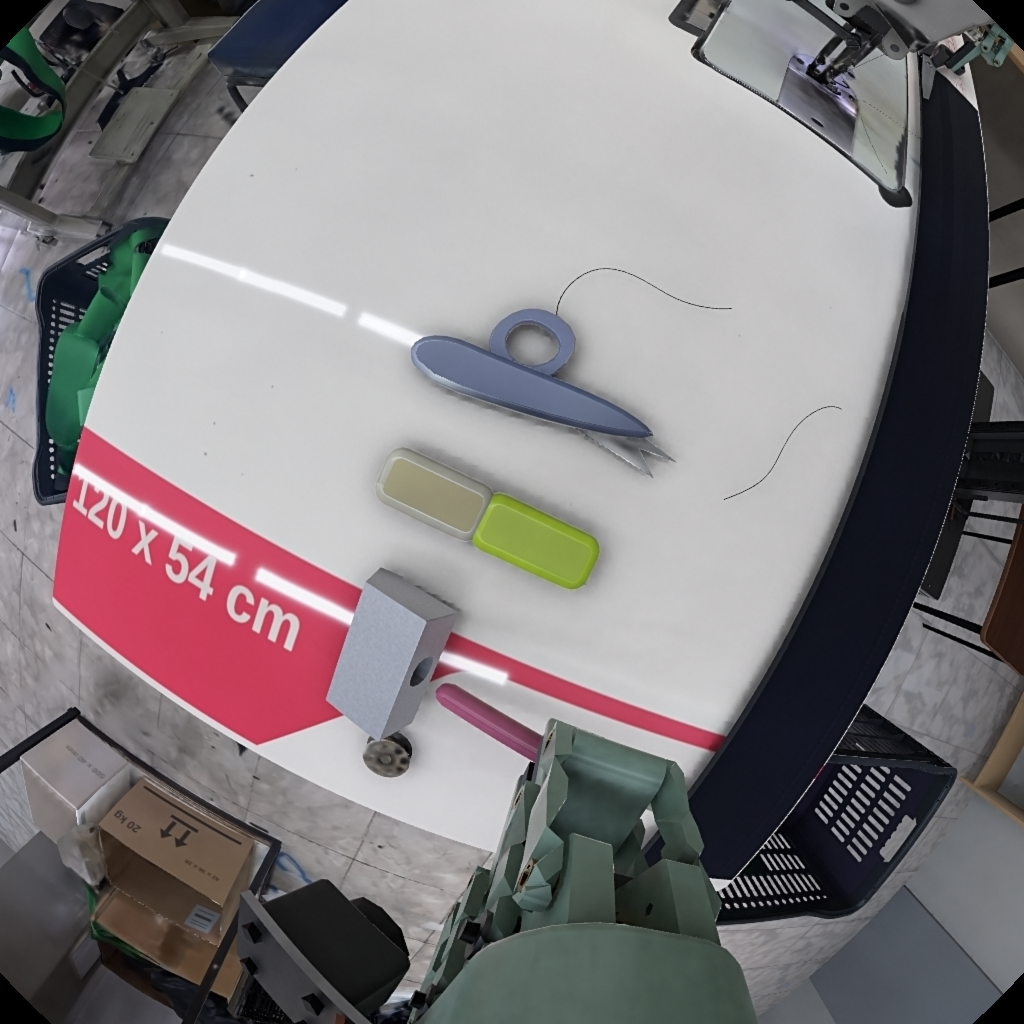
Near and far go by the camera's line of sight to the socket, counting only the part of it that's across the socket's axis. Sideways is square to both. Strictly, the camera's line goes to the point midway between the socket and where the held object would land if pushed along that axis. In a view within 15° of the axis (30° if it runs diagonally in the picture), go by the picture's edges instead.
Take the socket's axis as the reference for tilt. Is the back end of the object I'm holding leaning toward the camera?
Yes.
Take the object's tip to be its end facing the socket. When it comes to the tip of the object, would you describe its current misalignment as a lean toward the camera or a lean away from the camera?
Away
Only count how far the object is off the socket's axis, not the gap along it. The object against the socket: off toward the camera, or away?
toward the camera
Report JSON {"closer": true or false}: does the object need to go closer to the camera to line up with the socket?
{"closer": false}
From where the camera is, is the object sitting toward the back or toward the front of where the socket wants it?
front
